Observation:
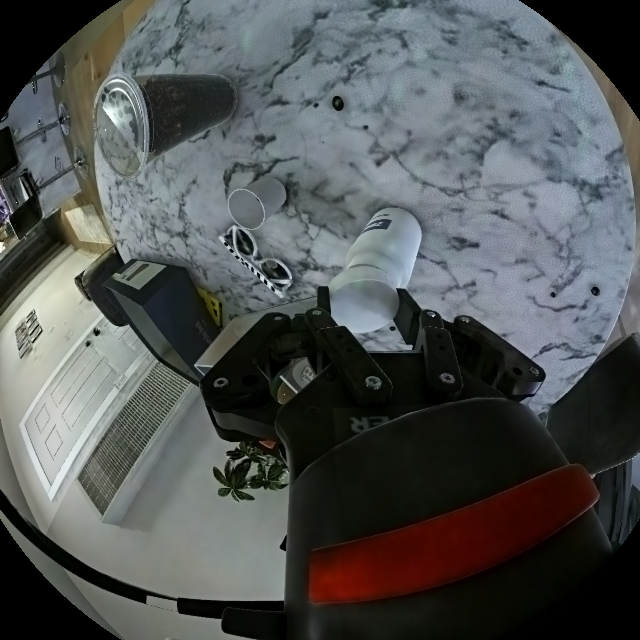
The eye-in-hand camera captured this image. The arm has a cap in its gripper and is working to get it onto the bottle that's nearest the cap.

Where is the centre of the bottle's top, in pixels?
[368, 287]
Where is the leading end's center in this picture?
[361, 295]
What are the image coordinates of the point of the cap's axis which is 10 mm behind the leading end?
[363, 305]
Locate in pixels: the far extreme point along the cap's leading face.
[351, 319]
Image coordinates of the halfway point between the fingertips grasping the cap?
[360, 299]
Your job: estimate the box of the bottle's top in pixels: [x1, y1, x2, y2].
[341, 263, 396, 309]
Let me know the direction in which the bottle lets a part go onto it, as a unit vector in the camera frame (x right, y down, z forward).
[0.42, -0.68, 0.60]
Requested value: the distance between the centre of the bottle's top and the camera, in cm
18.5 cm
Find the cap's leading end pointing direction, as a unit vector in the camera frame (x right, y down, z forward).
[0.00, -0.72, 0.69]
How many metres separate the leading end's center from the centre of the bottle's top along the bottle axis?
0.014 m
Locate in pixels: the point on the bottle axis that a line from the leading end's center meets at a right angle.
[362, 300]
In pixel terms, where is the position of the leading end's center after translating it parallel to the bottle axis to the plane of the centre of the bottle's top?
[367, 283]
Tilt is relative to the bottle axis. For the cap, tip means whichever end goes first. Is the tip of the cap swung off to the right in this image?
No.
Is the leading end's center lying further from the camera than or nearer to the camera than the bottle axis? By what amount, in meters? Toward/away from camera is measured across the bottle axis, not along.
0.003 m nearer
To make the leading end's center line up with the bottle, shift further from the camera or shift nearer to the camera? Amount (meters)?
0.003 m further
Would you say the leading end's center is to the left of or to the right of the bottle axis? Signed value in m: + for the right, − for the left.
-0.002
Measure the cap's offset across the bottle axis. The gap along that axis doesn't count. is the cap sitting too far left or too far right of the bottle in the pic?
too far left
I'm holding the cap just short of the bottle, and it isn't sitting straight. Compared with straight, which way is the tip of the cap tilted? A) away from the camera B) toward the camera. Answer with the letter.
A
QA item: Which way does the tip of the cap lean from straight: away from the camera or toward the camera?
The tip leans 9° away from the camera.
